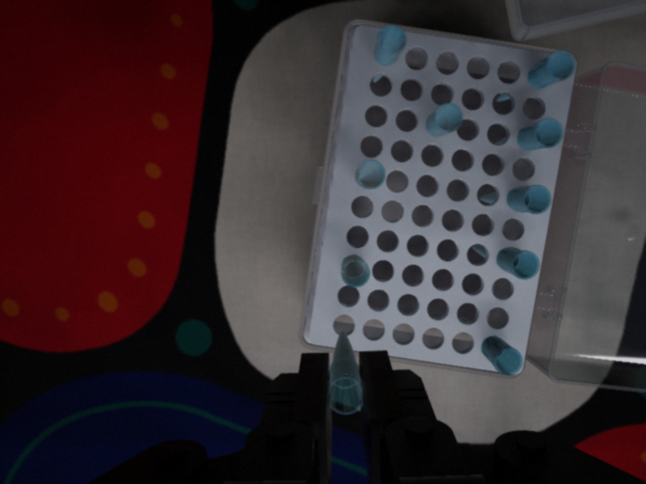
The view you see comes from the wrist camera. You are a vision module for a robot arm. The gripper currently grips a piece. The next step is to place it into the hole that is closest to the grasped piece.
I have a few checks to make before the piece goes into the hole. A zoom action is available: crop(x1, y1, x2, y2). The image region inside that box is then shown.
crop(290, 280, 390, 380)
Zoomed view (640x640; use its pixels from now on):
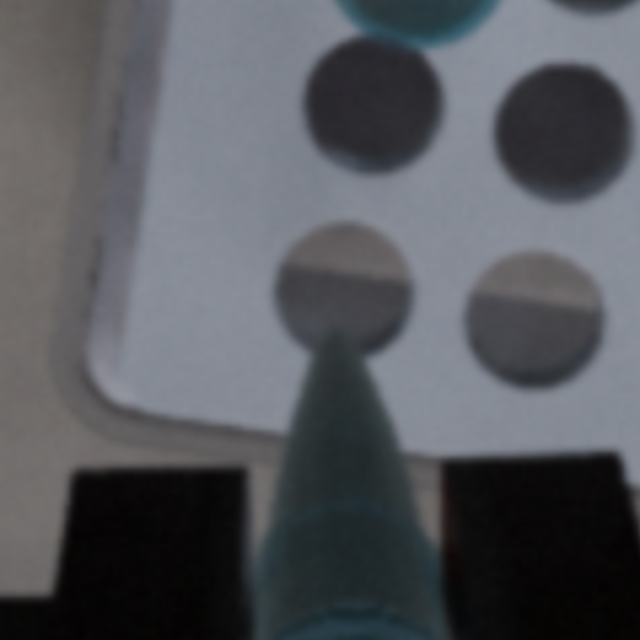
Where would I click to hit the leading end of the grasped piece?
(335,339)
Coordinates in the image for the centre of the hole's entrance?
(345,290)
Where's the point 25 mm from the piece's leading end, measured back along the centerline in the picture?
(341,445)
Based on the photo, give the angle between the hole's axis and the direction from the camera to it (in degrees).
12°
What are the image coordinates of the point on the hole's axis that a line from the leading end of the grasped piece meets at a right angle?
(347,306)
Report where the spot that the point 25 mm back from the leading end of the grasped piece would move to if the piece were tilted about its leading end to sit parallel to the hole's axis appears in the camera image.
(348,455)
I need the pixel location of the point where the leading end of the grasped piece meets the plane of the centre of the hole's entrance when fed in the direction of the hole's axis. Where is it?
(333,322)
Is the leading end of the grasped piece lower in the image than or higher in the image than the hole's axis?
lower
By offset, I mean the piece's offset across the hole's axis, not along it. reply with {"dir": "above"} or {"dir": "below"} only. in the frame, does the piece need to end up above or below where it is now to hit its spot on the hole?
{"dir": "above"}
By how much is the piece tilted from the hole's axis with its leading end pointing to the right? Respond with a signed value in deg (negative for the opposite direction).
1
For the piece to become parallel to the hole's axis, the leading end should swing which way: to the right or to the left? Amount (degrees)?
left, 1°
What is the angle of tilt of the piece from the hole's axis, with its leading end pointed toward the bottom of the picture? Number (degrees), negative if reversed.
1
